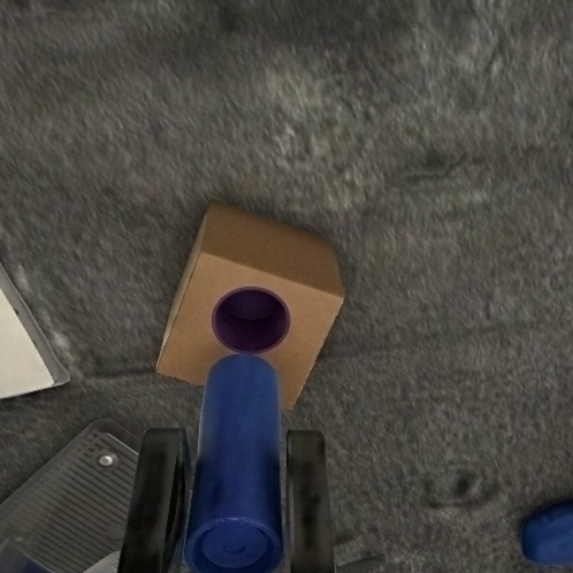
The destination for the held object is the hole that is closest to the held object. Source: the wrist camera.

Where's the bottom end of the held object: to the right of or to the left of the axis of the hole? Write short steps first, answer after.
Leading end at (242, 384), hole at (251, 321)
Gap along the axis ≈ 28.4 mm
Pushed straight in, it lands at (244, 319)
Its miss has a component of 6.3 px to the left
Scale that way ≈ 3.72 px/mm
Offset = 6.3 / 3.72 = 1.7 mm
=> left
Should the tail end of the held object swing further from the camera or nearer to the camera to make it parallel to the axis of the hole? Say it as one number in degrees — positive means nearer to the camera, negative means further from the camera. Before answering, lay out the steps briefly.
If it were straight, the held object would be seen about 37° from end-on
It's seen about 37° from end-on
Its tail end leans 37 - 37 = 0°
=> 0
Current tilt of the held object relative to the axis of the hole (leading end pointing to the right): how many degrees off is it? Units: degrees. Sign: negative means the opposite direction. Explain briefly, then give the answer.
Leading end at (242, 384)
30 mm back along its center line: (237, 484)
If it were straight, that would be at (238, 485)
The difference has a component of 0.9 px to the left
At about 5.48 px/mm, that's 0.9 / 5.48 = 0.2 mm
Its tail end leans asin(0.2 / 30) = 0° that way
=> 0
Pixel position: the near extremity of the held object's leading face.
(243, 353)
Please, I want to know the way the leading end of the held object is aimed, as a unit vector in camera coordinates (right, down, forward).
[-0.06, -0.39, 0.92]
